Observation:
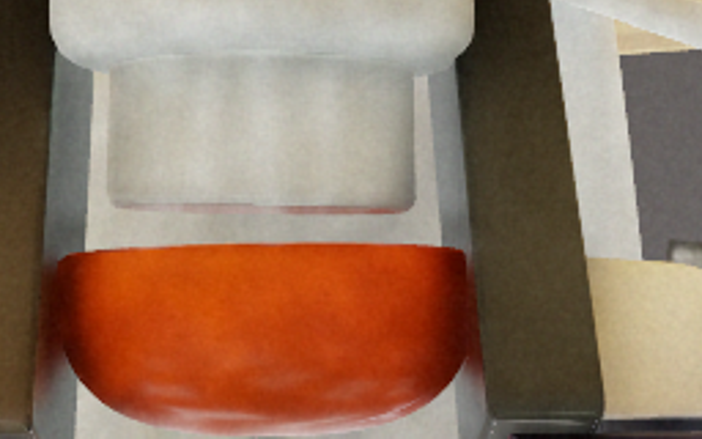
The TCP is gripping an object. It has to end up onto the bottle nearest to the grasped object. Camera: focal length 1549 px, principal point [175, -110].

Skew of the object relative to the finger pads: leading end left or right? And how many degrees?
Right, 0.3°

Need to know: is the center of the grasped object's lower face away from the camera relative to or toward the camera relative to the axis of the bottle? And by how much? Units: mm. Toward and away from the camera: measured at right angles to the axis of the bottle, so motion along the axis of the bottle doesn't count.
Hard to tell from this view: somewhere between 15.0 mm toward and 10.0 mm away. I'd look again from closer, or from another side.

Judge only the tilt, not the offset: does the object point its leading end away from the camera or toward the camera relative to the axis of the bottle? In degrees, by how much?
Away, 3.1°

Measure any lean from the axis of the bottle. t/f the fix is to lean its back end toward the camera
false

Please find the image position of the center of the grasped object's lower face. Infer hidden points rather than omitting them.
[263, 255]

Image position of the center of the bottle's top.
[260, 210]

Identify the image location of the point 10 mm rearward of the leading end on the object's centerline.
[266, 401]

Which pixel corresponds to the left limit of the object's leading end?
[57, 258]

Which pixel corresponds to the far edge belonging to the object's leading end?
[263, 266]

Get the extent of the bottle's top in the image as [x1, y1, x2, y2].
[106, 204, 416, 215]

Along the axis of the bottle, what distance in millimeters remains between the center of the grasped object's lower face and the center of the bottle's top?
3.1 mm

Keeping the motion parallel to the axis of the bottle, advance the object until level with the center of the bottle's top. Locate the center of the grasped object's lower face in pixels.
[263, 211]

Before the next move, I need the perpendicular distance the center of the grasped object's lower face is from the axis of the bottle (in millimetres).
1.9 mm
